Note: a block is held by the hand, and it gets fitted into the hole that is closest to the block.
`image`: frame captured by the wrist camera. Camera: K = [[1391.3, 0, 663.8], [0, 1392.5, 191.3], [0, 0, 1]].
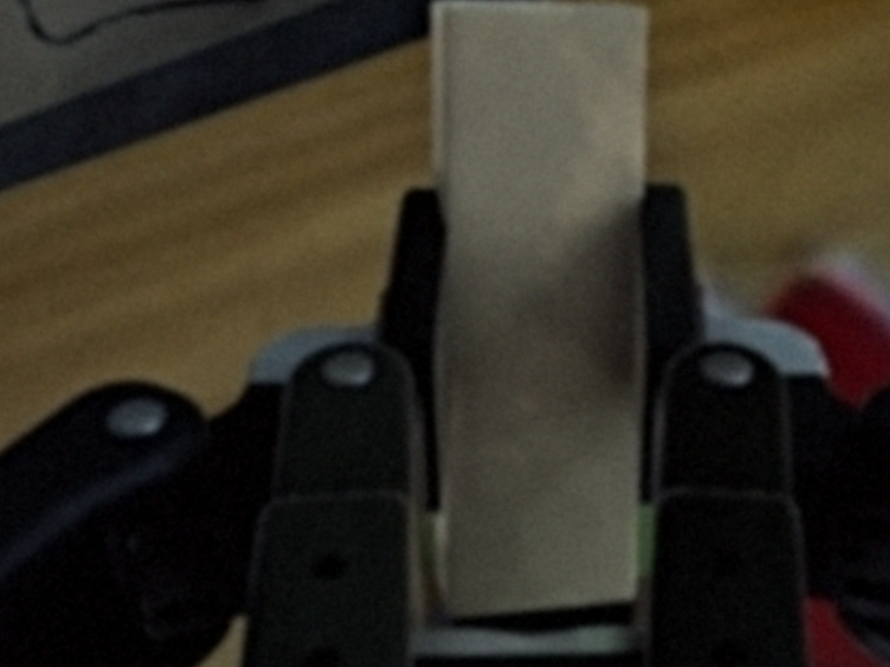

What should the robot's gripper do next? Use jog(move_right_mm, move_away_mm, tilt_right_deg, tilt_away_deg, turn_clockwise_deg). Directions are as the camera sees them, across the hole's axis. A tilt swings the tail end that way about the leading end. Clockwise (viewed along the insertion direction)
jog(0.3, 0.4, 0, 2, 18)
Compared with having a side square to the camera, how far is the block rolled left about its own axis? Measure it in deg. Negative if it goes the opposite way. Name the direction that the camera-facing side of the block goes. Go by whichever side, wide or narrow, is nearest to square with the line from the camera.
-10
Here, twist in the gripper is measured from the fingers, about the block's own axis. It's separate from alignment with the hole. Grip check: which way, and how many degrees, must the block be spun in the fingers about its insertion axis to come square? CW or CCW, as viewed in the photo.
CW 11°
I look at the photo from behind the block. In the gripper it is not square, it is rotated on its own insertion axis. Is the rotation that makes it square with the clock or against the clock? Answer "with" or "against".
with
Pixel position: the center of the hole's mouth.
(536, 602)
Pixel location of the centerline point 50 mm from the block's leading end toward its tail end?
(536, 207)
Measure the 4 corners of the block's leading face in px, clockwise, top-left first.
(435, 571), (612, 554), (636, 600), (447, 620)
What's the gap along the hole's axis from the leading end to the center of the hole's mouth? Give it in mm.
2.5 mm
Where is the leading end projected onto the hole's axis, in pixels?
(536, 584)
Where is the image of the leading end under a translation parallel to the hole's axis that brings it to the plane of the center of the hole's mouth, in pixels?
(534, 603)
